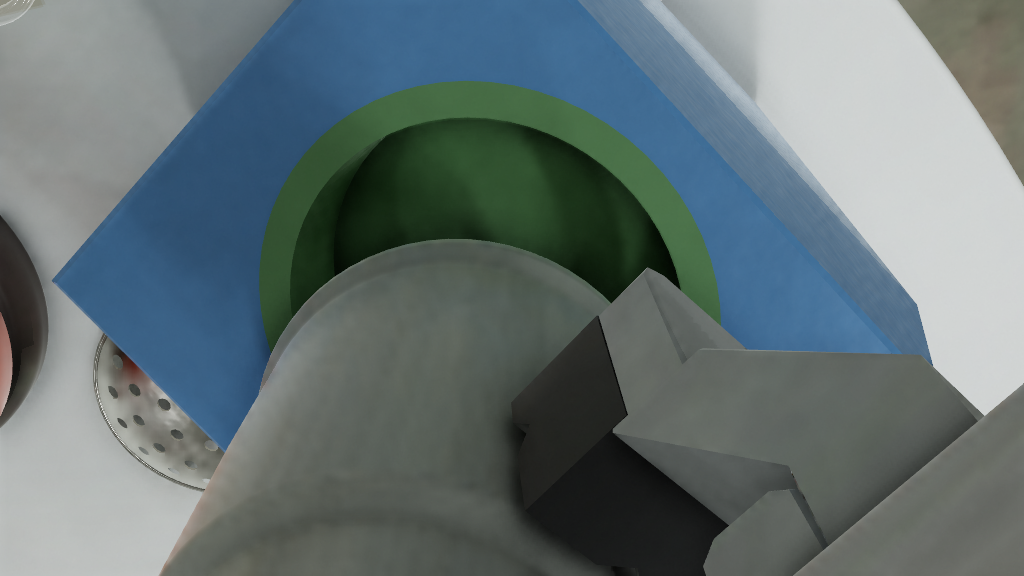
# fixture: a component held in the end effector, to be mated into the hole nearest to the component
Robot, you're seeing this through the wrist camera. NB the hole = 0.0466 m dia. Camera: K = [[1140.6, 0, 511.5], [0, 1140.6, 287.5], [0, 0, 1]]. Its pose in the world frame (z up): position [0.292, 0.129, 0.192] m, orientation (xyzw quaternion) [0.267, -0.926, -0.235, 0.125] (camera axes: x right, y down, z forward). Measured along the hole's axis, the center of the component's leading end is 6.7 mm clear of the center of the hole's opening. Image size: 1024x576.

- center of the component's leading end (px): [462, 433]
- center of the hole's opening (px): [479, 318]
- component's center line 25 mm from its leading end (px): [435, 545]
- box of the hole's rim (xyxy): [291, 117, 684, 497]
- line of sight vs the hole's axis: 26°
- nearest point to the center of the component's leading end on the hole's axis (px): [463, 341]
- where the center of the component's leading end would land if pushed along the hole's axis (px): [477, 407]
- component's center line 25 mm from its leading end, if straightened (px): [389, 555]
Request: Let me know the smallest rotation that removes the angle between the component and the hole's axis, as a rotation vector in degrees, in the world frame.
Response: [-8, 6, 3]
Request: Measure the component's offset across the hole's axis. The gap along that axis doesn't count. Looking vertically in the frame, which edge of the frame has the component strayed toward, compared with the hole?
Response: The bottom edge
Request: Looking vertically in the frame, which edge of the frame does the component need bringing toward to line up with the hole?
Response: The top edge
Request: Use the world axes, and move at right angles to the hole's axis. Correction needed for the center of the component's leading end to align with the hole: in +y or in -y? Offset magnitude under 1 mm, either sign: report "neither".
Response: -y
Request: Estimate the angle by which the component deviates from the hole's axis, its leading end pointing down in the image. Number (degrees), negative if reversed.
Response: 3
